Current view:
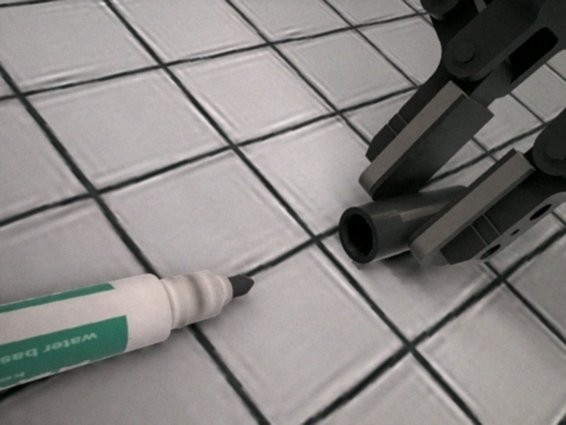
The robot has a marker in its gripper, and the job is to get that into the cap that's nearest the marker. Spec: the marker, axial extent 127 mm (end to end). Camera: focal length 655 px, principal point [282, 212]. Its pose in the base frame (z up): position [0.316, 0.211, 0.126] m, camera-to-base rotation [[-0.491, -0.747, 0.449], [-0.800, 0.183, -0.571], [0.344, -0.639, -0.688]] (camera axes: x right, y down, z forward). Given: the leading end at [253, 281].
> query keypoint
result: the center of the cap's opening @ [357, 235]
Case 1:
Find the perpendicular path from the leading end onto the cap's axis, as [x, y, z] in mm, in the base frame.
[2.8, 0.0, 3.2]
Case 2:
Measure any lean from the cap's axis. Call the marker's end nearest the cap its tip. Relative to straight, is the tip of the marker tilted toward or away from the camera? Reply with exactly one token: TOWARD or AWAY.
AWAY
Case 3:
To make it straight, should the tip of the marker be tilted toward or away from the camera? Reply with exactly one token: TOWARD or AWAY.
TOWARD
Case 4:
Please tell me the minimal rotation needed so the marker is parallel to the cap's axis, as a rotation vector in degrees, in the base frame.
[-3, 0, 0]
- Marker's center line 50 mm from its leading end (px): [43, 335]
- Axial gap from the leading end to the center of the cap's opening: 34.2 mm
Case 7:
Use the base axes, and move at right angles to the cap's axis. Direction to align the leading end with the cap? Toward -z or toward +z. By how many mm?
+z, 3.2 mm
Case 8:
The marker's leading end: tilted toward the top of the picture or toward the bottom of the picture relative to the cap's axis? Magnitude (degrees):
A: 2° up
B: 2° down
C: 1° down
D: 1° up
B
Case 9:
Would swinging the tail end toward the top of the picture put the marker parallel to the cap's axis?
No
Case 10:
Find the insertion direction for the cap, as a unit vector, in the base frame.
[0.00, -1.00, 0.00]
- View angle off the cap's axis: 49°
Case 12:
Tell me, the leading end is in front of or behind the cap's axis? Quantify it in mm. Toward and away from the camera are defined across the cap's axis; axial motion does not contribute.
Behind, 1.5 mm
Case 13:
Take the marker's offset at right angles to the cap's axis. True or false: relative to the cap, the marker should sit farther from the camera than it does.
False
